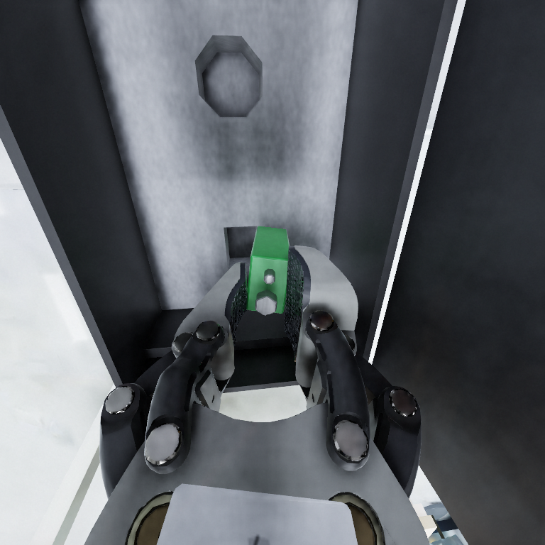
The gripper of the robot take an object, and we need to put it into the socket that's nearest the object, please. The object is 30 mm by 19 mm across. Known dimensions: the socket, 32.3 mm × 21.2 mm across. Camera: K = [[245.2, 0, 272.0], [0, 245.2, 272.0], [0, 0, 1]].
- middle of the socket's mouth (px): [242, 250]
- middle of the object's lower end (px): [269, 249]
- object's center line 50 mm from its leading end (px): [267, 287]
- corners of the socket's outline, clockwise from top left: [223, 227], [257, 225], [259, 271], [228, 273]
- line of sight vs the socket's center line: 23°
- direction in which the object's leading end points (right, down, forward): [0.00, -0.44, 0.90]
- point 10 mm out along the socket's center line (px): [242, 256]
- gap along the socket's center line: 2.8 mm
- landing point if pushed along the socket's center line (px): [269, 247]
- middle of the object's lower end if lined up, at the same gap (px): [242, 252]
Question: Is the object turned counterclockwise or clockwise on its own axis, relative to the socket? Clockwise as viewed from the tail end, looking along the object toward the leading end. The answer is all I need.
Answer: clockwise
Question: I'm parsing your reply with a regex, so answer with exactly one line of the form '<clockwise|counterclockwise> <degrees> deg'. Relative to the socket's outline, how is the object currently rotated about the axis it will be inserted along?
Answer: clockwise 7 deg
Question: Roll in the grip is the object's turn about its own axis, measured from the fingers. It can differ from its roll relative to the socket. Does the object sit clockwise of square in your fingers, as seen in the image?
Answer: Yes
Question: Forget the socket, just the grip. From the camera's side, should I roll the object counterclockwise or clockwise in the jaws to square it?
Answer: counterclockwise
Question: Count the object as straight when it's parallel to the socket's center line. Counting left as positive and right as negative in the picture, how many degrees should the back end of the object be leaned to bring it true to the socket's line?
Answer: -7°
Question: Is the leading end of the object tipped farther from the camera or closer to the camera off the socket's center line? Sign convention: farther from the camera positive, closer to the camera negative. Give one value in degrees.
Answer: 3
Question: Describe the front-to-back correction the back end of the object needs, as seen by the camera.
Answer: Leaning away from the camera
